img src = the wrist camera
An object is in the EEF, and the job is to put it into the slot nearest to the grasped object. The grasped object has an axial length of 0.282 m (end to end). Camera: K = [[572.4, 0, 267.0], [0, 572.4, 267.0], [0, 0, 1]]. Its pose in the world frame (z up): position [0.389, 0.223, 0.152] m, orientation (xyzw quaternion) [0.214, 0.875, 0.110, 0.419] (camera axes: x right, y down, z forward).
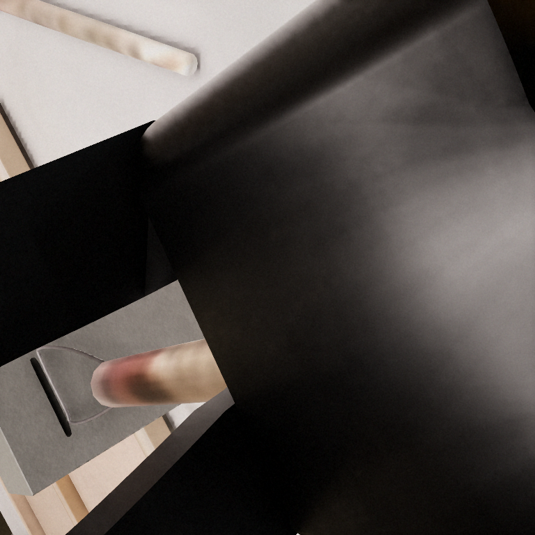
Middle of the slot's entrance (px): (51, 396)
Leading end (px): (53, 387)
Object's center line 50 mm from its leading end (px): (107, 378)
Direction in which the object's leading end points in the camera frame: [-0.66, 0.21, 0.72]
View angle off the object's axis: 22°
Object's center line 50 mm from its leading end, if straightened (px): (90, 370)
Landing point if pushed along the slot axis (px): (51, 387)

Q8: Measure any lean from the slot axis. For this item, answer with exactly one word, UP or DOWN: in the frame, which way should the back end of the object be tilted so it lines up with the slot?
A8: UP

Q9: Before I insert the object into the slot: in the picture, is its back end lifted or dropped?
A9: Dropped

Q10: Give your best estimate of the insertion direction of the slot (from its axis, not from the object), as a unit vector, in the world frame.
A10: [1.00, 0.00, 0.00]

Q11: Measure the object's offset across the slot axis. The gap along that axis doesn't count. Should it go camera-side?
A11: Yes.

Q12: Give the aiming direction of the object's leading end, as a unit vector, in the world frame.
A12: [0.99, -0.11, 0.09]

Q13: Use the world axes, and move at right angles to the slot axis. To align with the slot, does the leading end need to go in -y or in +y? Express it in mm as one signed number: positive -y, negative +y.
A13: -3.4

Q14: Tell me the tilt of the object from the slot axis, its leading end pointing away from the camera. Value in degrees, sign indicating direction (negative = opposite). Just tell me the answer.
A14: -6

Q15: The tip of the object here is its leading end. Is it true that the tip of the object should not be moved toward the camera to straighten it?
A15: Yes

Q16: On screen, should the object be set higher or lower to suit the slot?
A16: lower

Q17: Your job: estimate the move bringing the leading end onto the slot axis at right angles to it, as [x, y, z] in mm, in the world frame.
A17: [0.0, 3.4, 1.7]
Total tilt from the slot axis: 8°
